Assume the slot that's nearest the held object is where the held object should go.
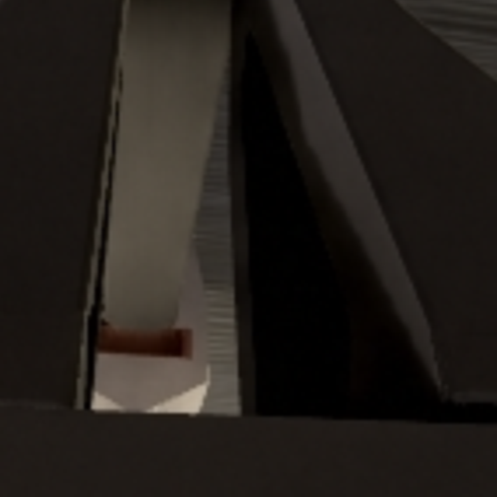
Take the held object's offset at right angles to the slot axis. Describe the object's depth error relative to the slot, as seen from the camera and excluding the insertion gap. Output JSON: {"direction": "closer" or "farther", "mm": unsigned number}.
{"direction": "farther", "mm": 2}
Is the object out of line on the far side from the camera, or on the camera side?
On the far side from the camera, 2 mm.
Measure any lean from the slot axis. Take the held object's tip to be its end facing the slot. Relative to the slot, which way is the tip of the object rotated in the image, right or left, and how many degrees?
Right, 5 degrees
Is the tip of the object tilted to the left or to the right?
The tip is tilted to the right.
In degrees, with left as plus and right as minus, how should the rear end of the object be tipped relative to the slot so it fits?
-5°
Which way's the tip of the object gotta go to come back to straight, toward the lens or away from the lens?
Away
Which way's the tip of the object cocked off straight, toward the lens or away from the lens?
Toward
